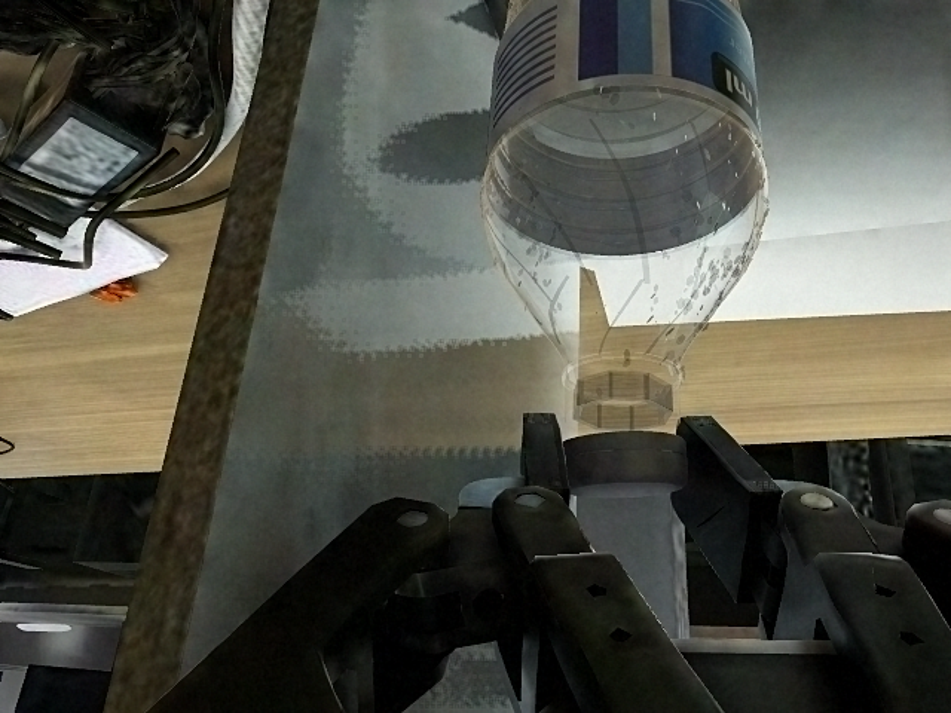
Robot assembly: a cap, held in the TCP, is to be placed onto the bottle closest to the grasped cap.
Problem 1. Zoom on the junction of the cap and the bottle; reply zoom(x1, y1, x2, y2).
zoom(500, 340, 710, 550)
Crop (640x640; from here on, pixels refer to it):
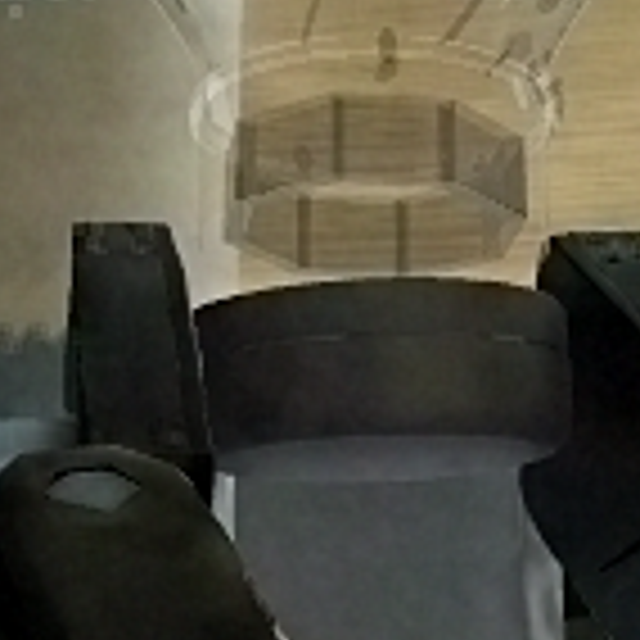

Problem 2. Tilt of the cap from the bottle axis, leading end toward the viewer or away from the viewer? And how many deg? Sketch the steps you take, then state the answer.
Leading end at (366, 318)
10 mm back along its center line: (376, 465)
If it were straight, that would be at (367, 461)
The difference has a component of 5.2 px away from the viewer
At about 4.02 px/mm, that's 5.2 / 4.02 = 1.3 mm
Its rear end leans asin(1.3 / 10) = 7° that way, so its leading end points toward the viewer
=> Toward, 7 degrees

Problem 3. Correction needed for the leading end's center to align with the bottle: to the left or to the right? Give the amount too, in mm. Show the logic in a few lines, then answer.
Leading end at (366, 318), bottle at (371, 231)
Gap along the axis ≈ 6.1 mm
Pushed straight on, it lands at (365, 233)
Its miss has a component of 5.7 px to the left
Scale that way ≈ 14.63 px/mm
Offset = 5.7 / 14.63 = 0.4 mm
=> Right, 0.4 mm

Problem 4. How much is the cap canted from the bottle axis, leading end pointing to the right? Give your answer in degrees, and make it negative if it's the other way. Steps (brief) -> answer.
Leading end at (366, 318)
10 mm back along its center line: (376, 465)
If it were straight, that would be at (367, 461)
The difference has a component of 9.3 px to the right
At about 15.18 px/mm, that's 9.3 / 15.18 = 0.6 mm
Its rear end leans asin(0.6 / 10) = 3° that way, so its leading end points to the left
=> -3
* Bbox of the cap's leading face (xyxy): [173, 275, 565, 354]
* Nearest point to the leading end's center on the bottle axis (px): (372, 316)
